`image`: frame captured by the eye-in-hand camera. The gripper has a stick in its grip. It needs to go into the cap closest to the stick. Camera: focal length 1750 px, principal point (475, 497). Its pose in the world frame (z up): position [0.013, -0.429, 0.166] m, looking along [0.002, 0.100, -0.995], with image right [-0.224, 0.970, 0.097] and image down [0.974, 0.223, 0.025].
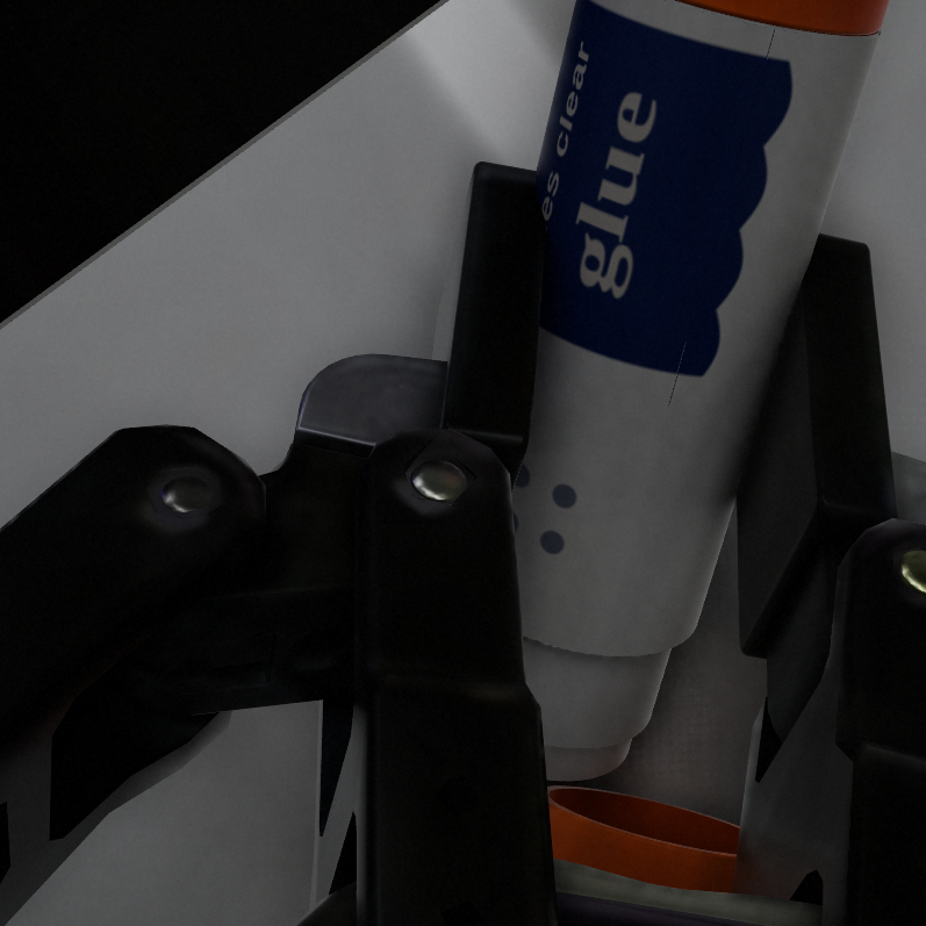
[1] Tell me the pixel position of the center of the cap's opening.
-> (659, 820)

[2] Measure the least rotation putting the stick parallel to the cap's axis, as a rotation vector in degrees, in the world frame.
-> [0, -25, -2]

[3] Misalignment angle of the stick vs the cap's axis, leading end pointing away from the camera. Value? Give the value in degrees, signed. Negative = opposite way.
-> 25

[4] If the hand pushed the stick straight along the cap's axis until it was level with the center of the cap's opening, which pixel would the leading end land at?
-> (520, 784)

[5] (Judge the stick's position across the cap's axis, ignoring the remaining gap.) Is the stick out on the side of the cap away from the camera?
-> Yes

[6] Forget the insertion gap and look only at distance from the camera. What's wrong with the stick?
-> Too far from the camera.

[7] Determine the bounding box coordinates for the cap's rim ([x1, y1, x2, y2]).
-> [549, 788, 772, 855]

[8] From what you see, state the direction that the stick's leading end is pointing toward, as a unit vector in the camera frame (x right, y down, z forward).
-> [-0.21, 0.88, 0.43]

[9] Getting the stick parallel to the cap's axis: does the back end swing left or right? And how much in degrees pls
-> left, 3 deg

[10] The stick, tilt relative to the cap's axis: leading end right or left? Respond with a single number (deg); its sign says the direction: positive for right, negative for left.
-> -3

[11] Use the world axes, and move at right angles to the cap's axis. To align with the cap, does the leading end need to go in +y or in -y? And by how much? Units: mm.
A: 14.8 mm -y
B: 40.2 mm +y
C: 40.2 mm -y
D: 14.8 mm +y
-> D

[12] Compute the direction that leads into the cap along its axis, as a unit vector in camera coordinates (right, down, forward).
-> [-0.22, 0.97, 0.00]

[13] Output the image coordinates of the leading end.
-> (535, 722)

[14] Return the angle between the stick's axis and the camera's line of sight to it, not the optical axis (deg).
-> 58 deg

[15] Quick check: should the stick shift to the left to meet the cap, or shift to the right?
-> It should shift to the right.

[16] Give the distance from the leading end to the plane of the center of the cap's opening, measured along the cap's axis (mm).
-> 6.9 mm

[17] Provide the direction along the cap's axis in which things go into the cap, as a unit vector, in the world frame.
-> [1.00, 0.00, 0.00]

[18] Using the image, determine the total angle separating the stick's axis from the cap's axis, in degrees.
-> 25 deg
